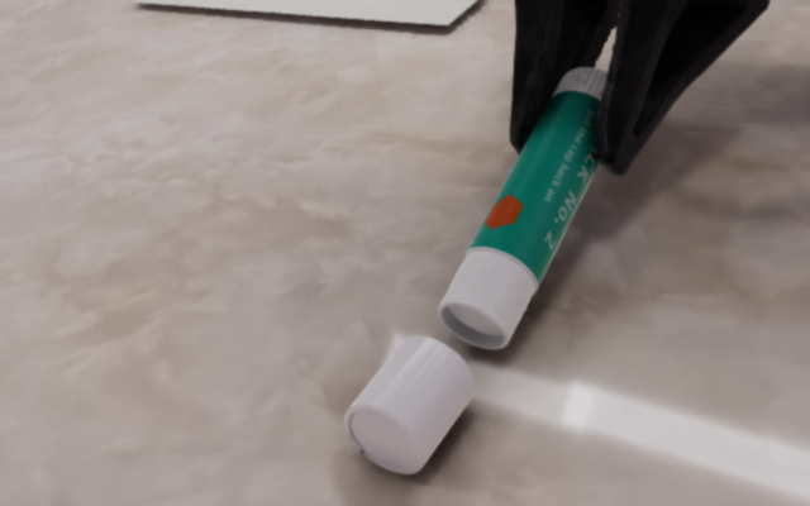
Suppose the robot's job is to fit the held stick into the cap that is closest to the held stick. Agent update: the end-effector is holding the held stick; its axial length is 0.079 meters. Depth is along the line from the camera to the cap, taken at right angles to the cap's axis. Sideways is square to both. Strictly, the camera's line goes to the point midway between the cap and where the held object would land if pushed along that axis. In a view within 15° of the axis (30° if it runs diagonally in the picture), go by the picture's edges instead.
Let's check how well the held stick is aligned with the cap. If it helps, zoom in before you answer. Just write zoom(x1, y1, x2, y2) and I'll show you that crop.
zoom(260, 60, 700, 500)
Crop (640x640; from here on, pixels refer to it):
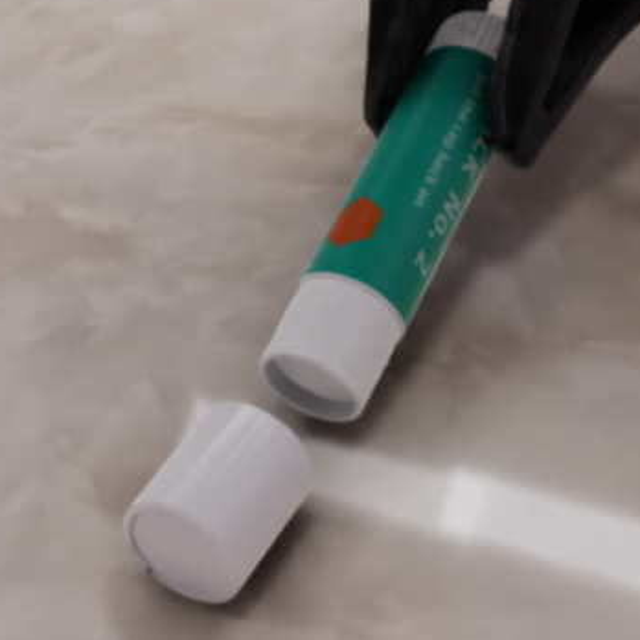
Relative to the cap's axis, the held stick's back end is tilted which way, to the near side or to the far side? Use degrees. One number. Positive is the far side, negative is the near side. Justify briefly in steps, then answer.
Leading end at (309, 389)
50 mm back along its center line: (428, 160)
If it were straight, that would be at (437, 218)
The difference has a component of 48.1 px to the near side
At about 4.31 px/mm, that's 48.1 / 4.31 = 11.2 mm
Its back end leans asin(11.2 / 50) = 13° that way, so its leading end points to the far side
Answer: -13
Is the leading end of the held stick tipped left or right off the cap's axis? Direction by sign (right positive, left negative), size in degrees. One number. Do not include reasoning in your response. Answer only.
+8
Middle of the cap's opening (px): (256, 452)
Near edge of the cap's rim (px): (278, 422)
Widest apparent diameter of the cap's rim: 123 px
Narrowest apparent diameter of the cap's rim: 71 px
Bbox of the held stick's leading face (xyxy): [258, 354, 361, 422]
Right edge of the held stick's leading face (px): (358, 417)
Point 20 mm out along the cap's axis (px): (318, 370)
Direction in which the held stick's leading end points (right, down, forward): [-0.45, 0.76, -0.47]
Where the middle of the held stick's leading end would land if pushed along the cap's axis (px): (260, 454)
